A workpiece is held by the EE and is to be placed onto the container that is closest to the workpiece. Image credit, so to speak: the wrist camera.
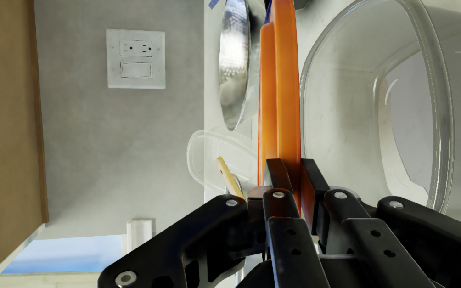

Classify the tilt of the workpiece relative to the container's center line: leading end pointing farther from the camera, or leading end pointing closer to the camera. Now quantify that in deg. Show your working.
If it were straight, the workpiece would be seen about 68° from end-on
It's seen about 84° from end-on
Its back end leans 84 - 68 = 16° farther from the camera, so its leading end points closer to the camera
=> 16° closer
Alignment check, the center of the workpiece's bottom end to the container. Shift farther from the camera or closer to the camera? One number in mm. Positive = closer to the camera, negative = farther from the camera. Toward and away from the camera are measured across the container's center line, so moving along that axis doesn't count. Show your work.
Leading end at (284, 127), container at (344, 126)
Gap along the axis ≈ 40.6 mm
Pushed straight on, it lands at (333, 127)
Its miss has a component of 10.9 px farther from the camera
Scale that way ≈ 0.7 px/mm
Offset = 10.9 / 0.7 = 15.6 mm
=> +15.6
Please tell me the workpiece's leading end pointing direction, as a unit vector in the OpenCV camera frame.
[1.00, 0.01, -0.08]
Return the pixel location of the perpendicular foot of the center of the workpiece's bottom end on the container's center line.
(292, 127)
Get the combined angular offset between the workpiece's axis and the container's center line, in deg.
16
